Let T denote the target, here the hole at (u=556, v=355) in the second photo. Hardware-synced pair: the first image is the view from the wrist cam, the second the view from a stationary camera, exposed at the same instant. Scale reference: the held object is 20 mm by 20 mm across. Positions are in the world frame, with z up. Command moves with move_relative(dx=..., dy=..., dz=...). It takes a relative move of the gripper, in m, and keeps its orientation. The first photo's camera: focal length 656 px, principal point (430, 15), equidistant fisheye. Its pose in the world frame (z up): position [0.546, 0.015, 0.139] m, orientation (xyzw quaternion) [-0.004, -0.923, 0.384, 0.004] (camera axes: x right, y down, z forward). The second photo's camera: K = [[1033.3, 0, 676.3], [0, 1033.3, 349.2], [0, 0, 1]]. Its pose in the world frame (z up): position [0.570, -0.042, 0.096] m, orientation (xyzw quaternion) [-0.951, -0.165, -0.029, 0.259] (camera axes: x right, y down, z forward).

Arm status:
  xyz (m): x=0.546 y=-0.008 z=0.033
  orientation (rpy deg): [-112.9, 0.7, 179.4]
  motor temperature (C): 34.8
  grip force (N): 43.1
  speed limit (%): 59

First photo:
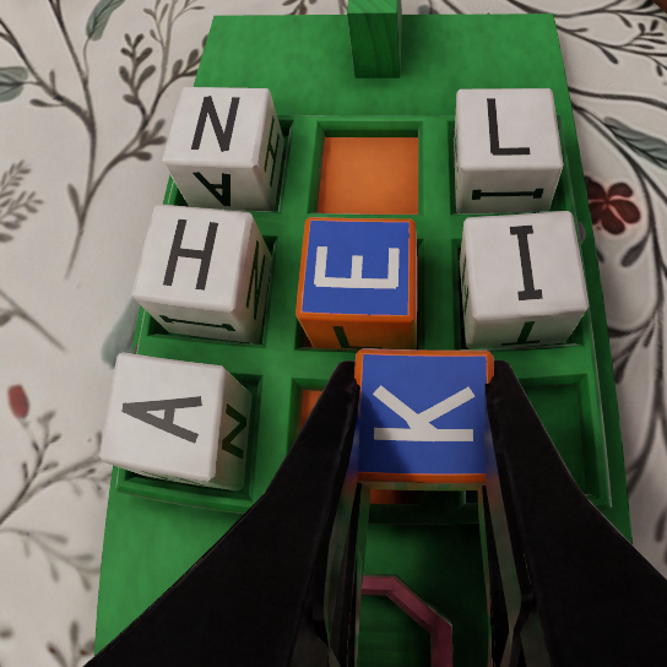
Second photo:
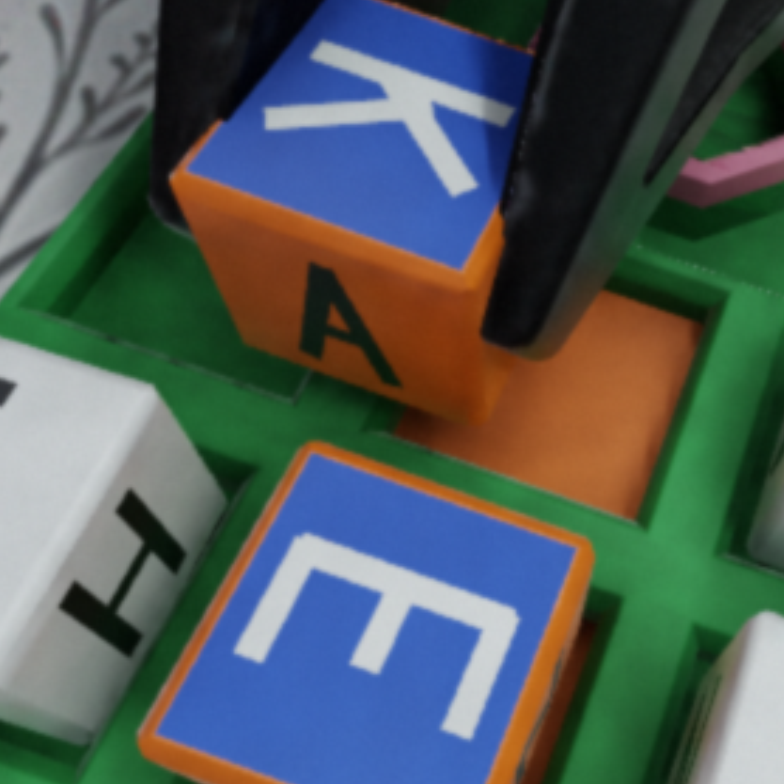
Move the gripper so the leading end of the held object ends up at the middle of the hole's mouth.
move_relative(dx=0.012, dy=0.001, dz=-0.005)
